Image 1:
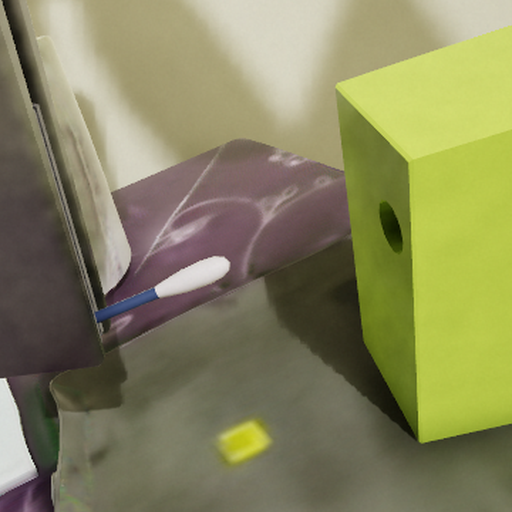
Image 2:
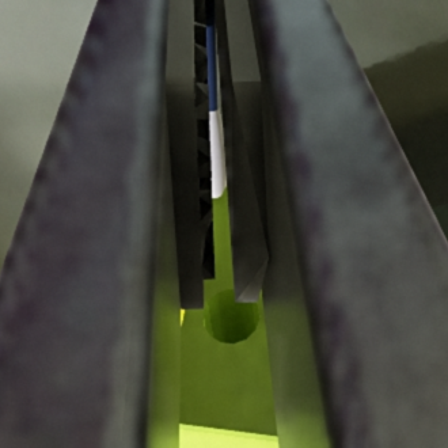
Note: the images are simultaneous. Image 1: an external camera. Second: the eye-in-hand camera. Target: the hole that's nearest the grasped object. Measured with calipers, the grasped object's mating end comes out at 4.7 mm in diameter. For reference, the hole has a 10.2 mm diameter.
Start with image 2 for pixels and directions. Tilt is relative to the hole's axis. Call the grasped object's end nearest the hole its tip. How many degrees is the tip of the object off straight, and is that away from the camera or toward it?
10°, toward the camera
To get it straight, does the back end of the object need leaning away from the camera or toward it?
Toward the camera
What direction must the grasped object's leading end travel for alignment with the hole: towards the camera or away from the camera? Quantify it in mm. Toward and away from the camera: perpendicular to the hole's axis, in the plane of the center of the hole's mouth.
2 mm away
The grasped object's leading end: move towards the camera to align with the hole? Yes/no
no
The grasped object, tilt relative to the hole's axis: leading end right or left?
left
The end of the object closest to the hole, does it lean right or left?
It leans left.
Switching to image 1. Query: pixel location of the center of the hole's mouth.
(390, 227)
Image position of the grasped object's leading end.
(229, 262)
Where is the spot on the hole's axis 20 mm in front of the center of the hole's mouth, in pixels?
(278, 259)
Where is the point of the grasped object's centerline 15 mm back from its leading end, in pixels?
(157, 292)
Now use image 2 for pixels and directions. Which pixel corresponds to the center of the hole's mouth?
(231, 315)
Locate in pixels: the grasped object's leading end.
(214, 196)
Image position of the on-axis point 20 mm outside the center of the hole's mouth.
(218, 228)
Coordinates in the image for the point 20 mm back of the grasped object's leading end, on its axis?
(209, 77)
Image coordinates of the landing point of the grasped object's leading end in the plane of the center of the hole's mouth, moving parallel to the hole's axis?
(232, 326)
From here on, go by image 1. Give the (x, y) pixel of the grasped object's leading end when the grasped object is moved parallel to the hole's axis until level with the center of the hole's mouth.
(388, 216)
